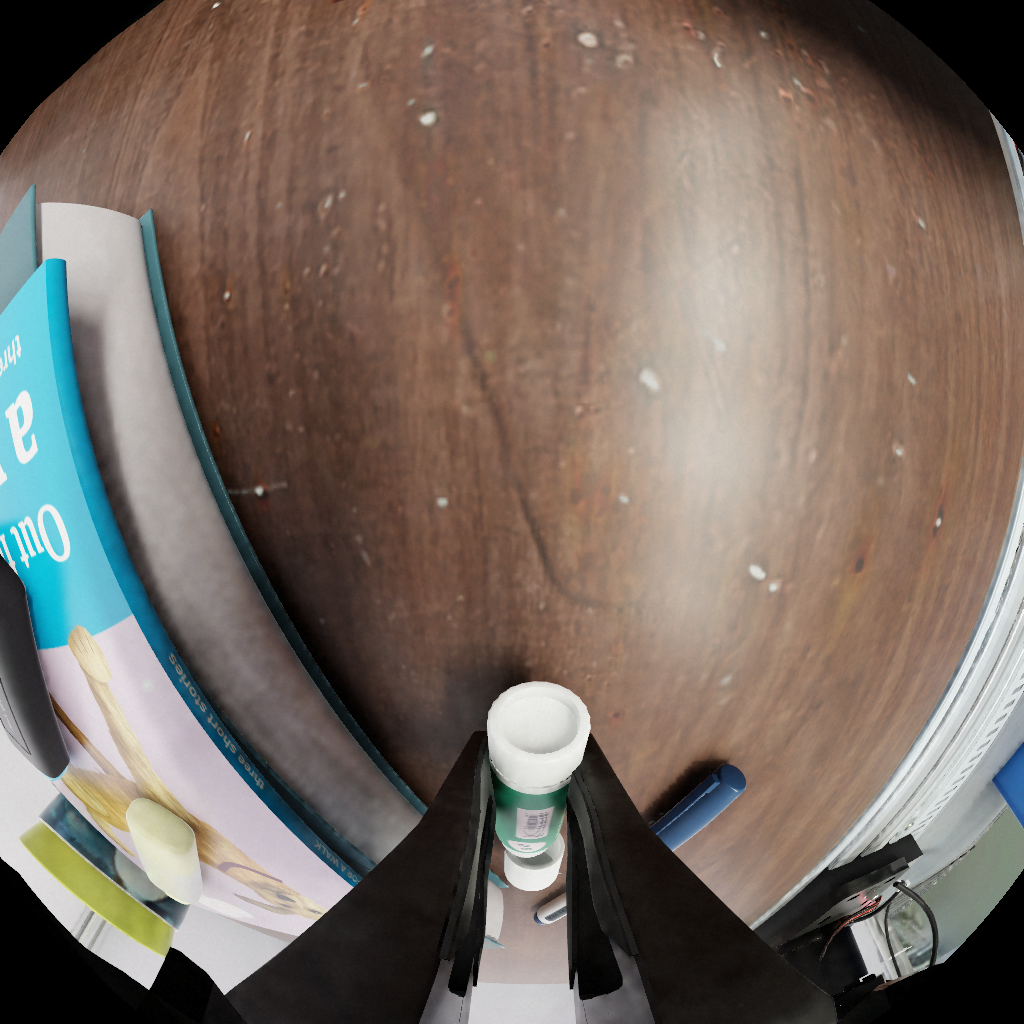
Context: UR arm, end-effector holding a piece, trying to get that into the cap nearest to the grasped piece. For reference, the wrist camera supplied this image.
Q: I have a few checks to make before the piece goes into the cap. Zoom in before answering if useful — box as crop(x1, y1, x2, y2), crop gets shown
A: crop(430, 690, 640, 900)
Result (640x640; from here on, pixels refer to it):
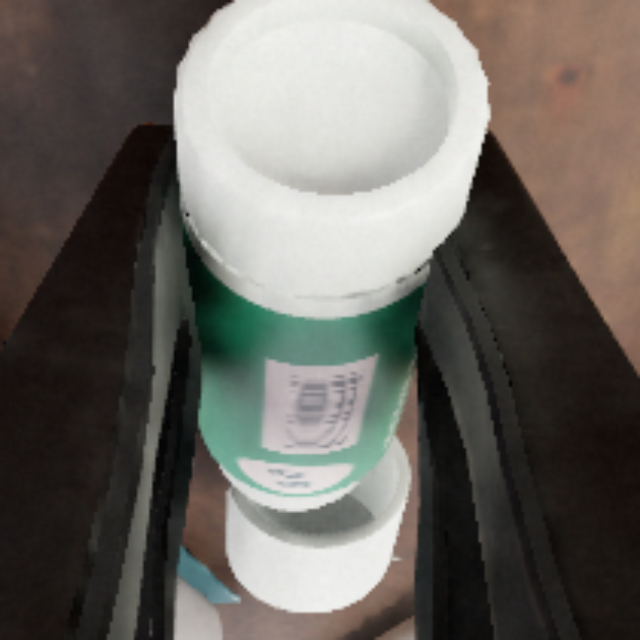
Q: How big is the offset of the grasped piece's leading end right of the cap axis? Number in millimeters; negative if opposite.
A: -3.0
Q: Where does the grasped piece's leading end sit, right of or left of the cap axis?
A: left
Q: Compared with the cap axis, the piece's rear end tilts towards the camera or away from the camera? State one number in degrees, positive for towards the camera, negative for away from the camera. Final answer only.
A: 12
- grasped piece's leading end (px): (293, 449)
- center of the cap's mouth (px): (319, 471)
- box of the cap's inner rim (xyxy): [241, 411, 396, 535]
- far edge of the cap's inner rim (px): (325, 410)
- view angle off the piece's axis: 17 deg
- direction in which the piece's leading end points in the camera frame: [-0.01, 0.87, 0.49]
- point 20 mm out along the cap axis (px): (331, 382)
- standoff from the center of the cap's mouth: 4.4 mm
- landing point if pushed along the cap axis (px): (291, 468)
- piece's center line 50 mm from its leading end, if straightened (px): (320, 157)
